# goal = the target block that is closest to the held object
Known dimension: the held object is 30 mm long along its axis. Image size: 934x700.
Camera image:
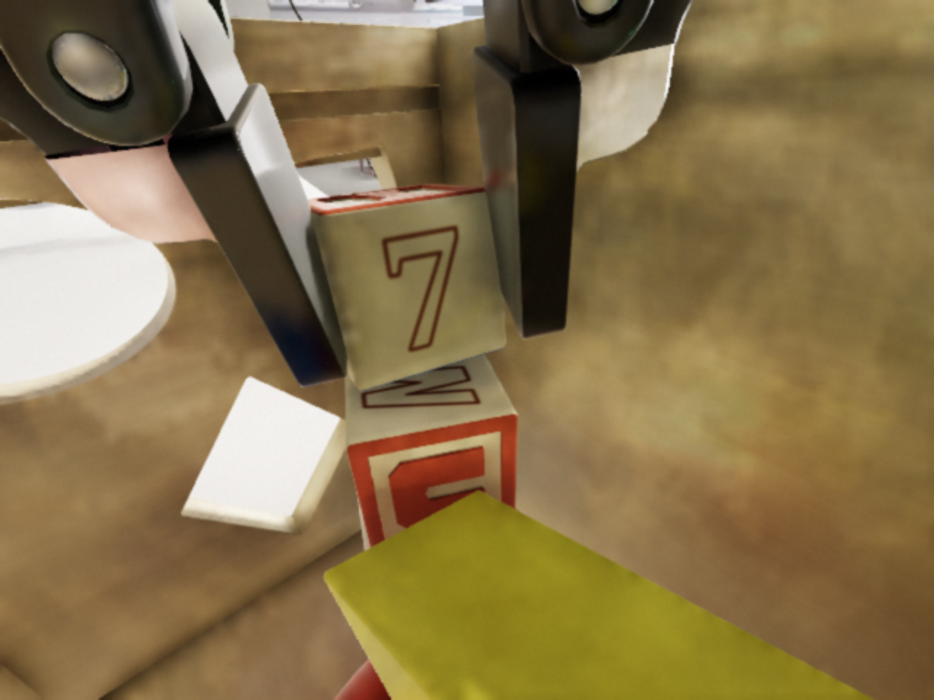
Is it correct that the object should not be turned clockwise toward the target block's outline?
No

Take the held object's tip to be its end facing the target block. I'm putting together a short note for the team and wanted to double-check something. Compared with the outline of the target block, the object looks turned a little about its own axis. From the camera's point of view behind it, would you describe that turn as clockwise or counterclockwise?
Counterclockwise

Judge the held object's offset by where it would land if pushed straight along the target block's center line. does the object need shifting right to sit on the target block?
yes

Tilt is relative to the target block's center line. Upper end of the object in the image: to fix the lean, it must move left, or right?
right

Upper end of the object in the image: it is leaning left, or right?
left

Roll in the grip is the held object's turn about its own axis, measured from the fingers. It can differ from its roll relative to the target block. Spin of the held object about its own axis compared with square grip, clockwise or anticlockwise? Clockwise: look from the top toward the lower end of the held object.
Anticlockwise

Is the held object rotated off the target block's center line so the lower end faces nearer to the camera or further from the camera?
Nearer

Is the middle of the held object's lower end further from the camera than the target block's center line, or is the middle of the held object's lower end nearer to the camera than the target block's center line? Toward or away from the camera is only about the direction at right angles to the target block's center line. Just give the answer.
Further

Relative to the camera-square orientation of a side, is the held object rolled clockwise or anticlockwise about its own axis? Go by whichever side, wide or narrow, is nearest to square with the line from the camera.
Anticlockwise

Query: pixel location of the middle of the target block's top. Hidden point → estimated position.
(421, 380)

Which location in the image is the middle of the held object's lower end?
(410, 343)

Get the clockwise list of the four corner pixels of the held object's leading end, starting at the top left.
(325, 339), (445, 309), (508, 348), (358, 395)

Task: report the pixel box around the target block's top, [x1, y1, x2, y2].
[343, 333, 520, 447]

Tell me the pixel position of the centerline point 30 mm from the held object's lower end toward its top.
(387, 194)

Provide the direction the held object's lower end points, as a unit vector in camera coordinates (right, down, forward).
[0.09, 0.90, 0.42]

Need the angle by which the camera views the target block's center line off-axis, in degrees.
56°

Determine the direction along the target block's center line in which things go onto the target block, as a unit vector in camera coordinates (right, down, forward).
[0.04, 0.86, 0.51]

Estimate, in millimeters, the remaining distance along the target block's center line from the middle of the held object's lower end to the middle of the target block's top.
3 mm

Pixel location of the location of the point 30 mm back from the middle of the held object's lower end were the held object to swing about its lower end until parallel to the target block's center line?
(392, 197)

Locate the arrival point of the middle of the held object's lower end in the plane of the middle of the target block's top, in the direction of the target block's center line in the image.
(412, 356)
